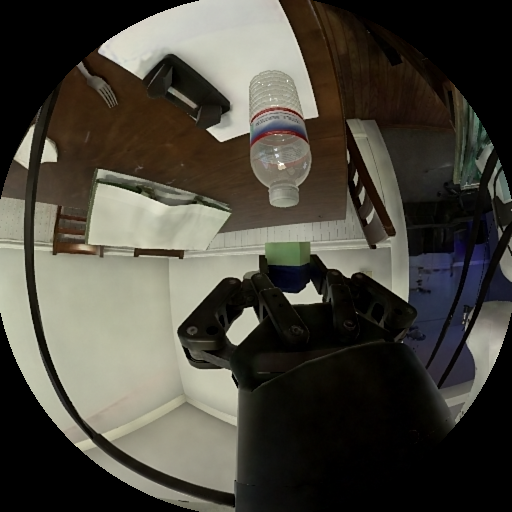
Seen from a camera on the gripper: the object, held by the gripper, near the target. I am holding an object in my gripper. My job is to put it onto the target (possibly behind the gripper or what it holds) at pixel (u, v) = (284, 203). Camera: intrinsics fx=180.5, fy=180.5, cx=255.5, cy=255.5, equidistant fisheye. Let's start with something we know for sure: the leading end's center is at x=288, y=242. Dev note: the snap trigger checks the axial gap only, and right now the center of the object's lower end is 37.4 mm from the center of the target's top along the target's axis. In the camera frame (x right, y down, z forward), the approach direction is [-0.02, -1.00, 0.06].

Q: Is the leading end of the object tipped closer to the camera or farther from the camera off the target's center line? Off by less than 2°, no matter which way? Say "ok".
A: Closer

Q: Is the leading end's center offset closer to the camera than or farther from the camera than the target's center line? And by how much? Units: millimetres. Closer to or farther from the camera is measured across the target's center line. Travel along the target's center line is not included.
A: Can't tell exactly from this view: somewhere between 9.0 mm closer and 3.0 mm farther. I'd look again from closer, or from another side.

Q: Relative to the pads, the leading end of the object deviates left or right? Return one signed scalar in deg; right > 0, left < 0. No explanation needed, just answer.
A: 0

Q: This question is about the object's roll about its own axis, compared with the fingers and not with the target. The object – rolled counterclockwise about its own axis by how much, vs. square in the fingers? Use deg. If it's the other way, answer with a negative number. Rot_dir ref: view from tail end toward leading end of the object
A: +33

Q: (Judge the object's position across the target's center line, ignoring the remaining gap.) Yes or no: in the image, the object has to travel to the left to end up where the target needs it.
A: Yes

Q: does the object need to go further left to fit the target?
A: yes

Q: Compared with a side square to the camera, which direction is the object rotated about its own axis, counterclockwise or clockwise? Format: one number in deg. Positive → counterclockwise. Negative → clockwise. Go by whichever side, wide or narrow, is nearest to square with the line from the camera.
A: +23

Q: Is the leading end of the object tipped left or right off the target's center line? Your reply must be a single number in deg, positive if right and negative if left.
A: +1

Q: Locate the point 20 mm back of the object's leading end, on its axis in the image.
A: x=289, y=264

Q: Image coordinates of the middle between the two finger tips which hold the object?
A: x=287, y=263

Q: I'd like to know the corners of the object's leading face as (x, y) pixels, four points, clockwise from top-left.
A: x=264, y=242, x=299, y=241, x=310, y=241, x=280, y=242

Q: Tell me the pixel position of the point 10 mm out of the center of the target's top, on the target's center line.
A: x=285, y=213

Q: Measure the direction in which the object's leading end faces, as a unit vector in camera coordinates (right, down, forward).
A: [-0.03, -1.00, -0.07]

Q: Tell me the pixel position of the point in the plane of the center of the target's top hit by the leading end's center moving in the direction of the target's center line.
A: x=286, y=202

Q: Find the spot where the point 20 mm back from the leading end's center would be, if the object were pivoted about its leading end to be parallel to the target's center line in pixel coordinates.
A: x=289, y=264
